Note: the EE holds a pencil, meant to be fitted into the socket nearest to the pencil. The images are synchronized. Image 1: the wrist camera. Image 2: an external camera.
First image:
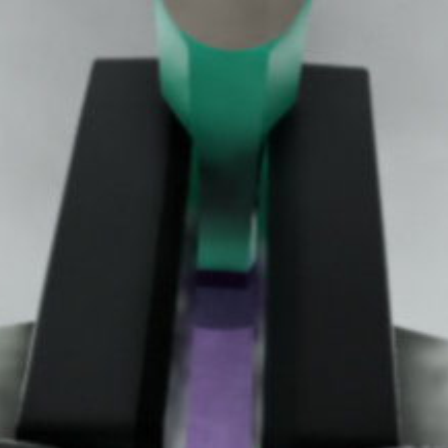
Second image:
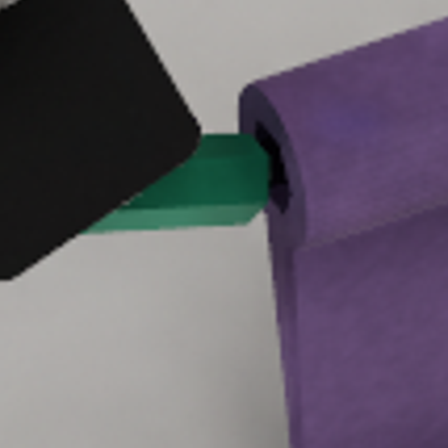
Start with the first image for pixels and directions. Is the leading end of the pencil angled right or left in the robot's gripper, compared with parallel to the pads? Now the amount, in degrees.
0°
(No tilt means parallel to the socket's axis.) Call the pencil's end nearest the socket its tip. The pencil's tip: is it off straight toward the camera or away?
Away, by 19°.
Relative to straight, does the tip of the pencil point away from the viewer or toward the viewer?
away
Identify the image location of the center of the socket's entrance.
(221, 245)
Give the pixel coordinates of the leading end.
(223, 228)
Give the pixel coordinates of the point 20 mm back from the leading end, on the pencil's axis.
(226, 149)
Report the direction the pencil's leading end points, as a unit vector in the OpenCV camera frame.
[-0.08, 0.31, 0.95]
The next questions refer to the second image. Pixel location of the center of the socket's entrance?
(271, 168)
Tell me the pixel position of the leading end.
(252, 178)
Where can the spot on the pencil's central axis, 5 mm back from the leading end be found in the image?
(202, 180)
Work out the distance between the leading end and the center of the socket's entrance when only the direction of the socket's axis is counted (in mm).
2
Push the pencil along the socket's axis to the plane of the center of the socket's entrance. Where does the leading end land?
(271, 172)
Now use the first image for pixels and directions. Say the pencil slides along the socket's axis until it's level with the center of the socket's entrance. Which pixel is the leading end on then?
(222, 240)
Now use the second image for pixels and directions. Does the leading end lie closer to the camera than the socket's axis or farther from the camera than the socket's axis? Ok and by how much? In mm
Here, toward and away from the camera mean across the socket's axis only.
0 mm
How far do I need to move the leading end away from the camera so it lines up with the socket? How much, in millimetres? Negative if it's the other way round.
0
